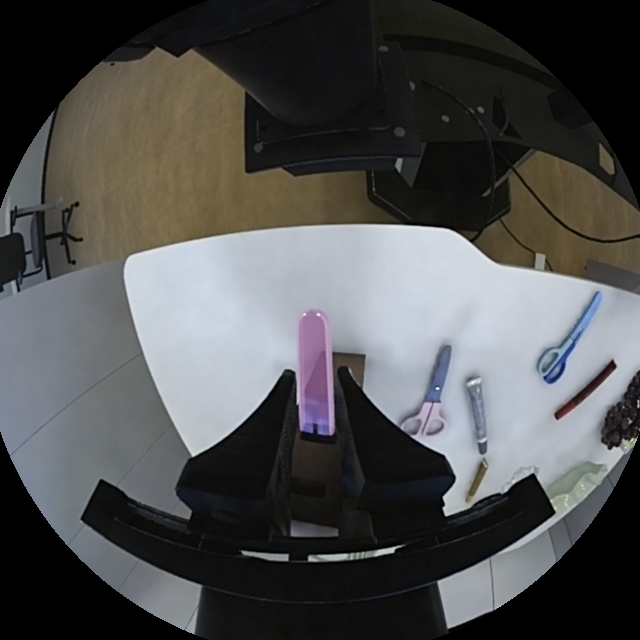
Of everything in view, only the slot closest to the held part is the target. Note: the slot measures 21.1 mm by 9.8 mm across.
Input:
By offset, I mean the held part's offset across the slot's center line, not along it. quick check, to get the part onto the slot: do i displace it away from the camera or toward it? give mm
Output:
toward the camera, 2 mm
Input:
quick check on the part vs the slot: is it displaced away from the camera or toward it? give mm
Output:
away from the camera, 2 mm
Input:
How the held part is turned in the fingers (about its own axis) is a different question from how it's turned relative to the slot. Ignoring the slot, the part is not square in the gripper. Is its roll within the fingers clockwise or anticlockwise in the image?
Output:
Clockwise
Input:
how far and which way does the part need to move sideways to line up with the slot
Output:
1 mm right
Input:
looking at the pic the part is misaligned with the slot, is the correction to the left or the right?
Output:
to the right
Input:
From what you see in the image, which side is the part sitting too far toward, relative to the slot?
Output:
The left
